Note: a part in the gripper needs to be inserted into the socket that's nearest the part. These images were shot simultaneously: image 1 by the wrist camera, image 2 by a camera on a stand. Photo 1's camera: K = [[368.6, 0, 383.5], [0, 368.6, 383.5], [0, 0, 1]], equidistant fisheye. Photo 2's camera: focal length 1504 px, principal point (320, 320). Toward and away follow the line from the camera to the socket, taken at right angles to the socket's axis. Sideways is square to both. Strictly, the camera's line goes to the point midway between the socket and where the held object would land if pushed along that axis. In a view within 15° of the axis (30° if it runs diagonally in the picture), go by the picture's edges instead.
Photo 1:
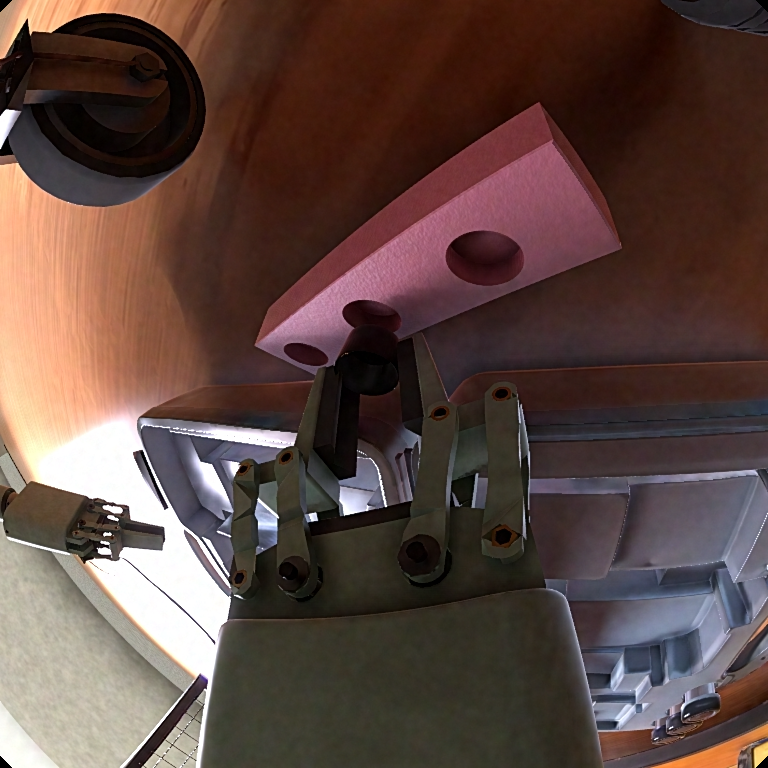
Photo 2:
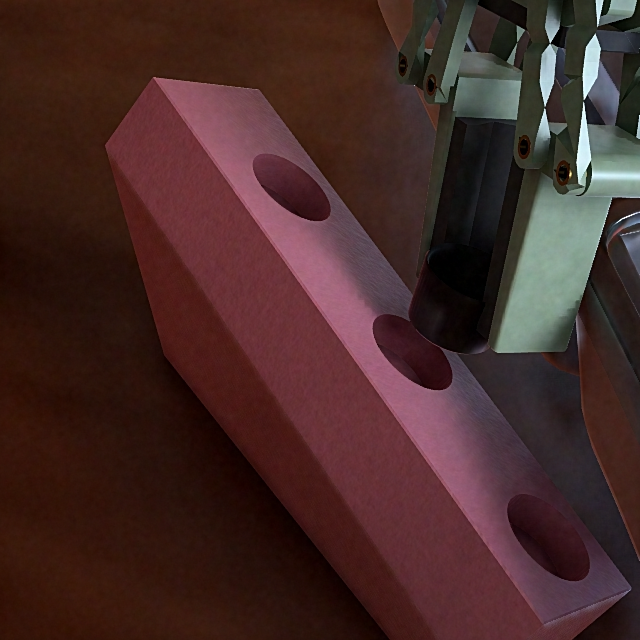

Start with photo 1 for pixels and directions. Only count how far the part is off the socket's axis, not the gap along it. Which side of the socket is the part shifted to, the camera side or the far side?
The far side, 4 mm.
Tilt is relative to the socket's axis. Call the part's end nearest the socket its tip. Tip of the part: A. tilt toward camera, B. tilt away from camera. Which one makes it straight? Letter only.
A
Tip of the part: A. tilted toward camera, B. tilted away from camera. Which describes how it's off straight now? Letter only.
B
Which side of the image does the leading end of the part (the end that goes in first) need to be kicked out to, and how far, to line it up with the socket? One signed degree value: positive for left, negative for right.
2°
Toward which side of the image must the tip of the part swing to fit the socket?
Left
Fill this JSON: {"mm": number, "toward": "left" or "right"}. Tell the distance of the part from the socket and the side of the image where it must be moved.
{"mm": 4, "toward": "left"}
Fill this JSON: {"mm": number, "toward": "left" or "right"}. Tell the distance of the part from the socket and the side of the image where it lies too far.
{"mm": 4, "toward": "right"}
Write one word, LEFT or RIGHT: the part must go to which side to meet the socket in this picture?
LEFT
